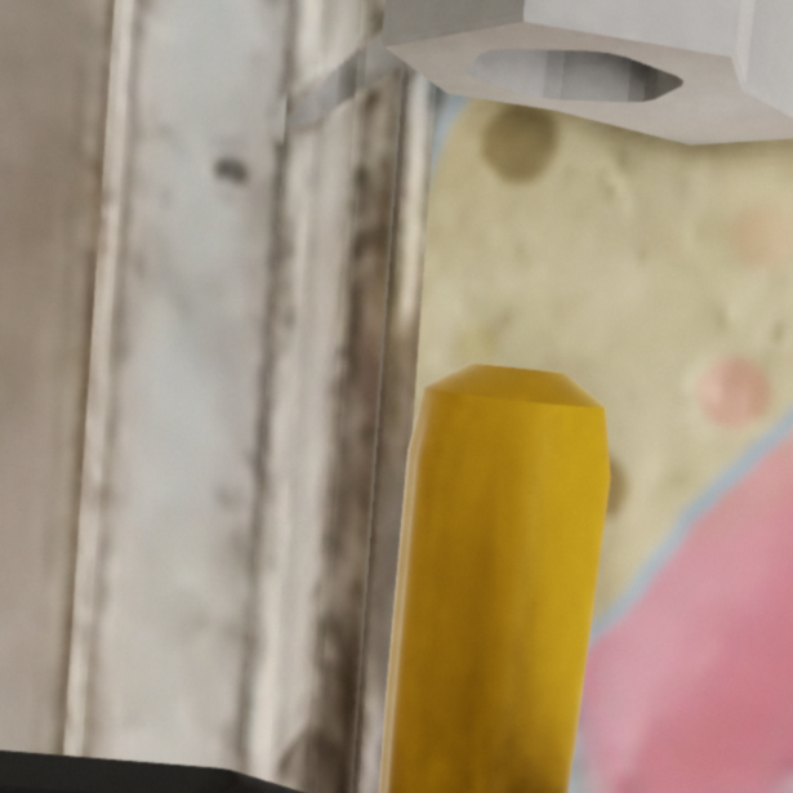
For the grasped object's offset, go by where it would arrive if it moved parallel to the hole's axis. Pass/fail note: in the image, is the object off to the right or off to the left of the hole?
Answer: Off to the left
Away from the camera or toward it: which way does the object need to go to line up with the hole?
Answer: away
